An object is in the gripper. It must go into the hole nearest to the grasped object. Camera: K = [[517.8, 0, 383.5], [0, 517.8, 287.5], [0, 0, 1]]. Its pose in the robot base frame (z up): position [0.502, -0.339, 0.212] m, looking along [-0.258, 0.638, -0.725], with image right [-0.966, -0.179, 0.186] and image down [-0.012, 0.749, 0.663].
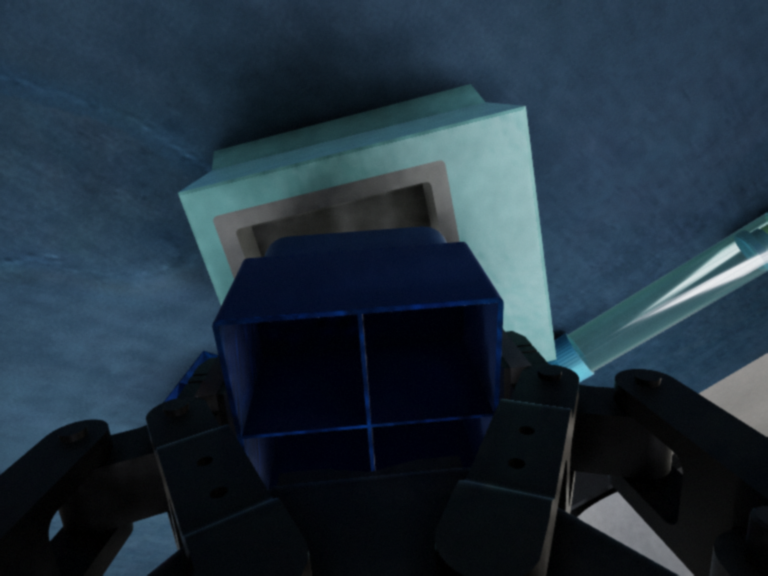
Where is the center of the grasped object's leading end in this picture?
[361, 313]
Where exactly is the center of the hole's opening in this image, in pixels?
[357, 295]
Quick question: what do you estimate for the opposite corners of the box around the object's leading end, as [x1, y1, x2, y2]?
[261, 224, 448, 392]
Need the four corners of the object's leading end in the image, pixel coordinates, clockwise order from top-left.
[261, 238], [447, 224], [448, 378], [286, 392]
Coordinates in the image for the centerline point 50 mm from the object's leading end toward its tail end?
[367, 402]
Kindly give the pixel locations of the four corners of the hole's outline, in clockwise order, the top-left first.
[234, 229], [430, 181], [464, 353], [293, 395]
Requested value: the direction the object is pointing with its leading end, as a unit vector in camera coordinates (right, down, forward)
[-0.07, -0.41, 0.91]
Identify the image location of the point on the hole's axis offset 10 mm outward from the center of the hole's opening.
[358, 306]
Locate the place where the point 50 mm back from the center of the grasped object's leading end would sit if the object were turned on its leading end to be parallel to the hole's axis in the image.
[370, 392]
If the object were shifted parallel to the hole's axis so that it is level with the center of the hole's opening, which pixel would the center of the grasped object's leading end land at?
[361, 308]
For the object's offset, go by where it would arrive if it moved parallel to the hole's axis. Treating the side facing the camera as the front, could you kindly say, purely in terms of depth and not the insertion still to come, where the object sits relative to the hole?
Behind it
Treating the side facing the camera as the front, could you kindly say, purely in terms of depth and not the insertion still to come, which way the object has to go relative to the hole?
Toward the front
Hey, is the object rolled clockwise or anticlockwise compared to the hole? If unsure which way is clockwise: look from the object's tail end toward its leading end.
Clockwise
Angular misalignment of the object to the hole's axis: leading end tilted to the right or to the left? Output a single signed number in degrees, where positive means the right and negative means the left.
1
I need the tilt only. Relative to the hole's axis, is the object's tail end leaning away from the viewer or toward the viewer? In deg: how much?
Away, 3 degrees
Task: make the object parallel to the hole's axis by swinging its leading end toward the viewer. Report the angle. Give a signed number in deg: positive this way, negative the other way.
-3
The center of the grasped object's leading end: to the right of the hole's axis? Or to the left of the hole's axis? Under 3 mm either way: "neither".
neither
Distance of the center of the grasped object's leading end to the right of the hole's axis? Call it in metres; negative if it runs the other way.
0.0009
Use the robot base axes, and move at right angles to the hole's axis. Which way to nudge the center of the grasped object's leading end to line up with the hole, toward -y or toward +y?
-y
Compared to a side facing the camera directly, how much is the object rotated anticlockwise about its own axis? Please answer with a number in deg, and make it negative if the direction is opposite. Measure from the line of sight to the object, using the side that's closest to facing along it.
1
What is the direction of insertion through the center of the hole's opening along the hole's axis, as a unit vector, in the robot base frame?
[-0.16, 0.34, -0.93]
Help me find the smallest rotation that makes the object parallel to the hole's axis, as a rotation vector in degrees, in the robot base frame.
[3, 0, -1]
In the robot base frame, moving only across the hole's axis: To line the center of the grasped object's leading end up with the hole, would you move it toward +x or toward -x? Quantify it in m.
+x, 0.0018 m
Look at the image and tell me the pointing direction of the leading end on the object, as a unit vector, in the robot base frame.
[-0.16, 0.28, -0.95]
